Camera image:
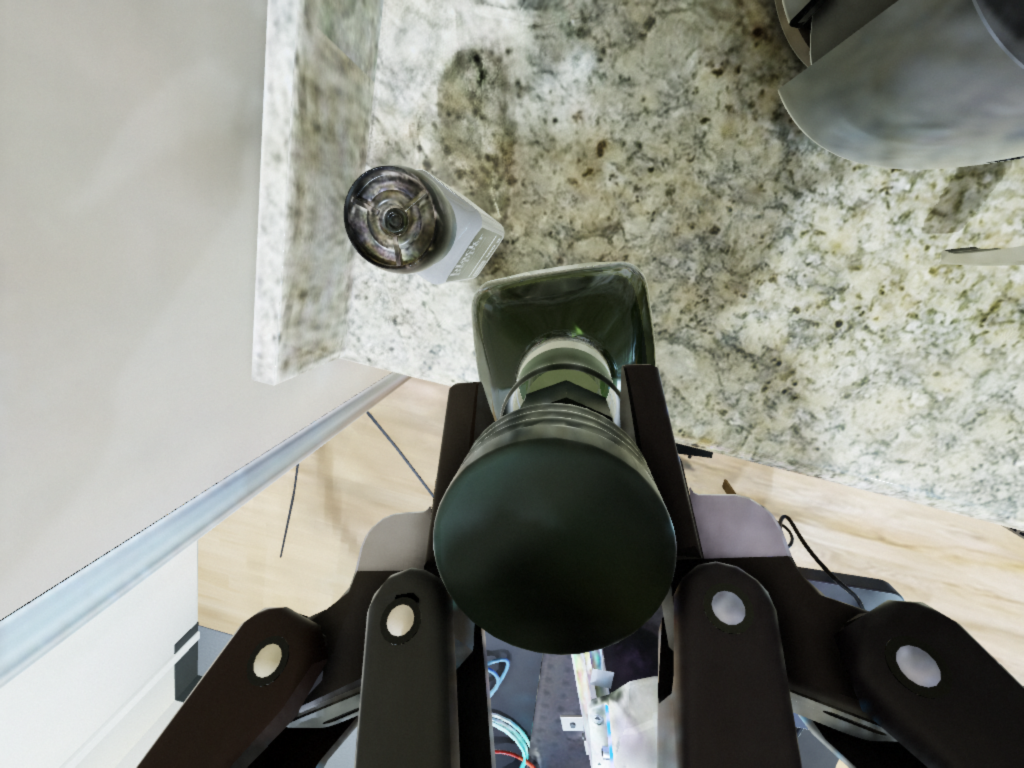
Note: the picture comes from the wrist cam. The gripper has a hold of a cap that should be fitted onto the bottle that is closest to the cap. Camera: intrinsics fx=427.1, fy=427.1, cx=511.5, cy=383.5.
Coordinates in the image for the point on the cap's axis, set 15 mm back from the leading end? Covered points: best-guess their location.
(550, 546)

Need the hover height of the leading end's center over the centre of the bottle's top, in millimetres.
19.7 mm

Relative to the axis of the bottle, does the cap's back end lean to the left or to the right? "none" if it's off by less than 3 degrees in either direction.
none

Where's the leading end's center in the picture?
(554, 492)

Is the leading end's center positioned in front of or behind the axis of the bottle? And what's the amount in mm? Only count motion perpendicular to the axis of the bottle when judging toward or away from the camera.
In front, 2.7 mm

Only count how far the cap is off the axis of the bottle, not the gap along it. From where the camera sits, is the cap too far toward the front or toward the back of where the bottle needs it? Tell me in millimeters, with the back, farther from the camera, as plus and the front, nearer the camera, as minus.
-2.7 mm

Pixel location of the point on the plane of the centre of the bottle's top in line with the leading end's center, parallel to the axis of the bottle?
(556, 444)

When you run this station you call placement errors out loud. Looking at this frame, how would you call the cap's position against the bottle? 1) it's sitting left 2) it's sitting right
1

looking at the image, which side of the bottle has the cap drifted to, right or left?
left

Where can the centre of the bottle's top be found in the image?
(563, 456)

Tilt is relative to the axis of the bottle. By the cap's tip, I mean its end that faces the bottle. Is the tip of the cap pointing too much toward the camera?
No

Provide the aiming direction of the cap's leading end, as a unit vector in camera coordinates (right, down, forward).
[0.12, -0.23, 0.97]
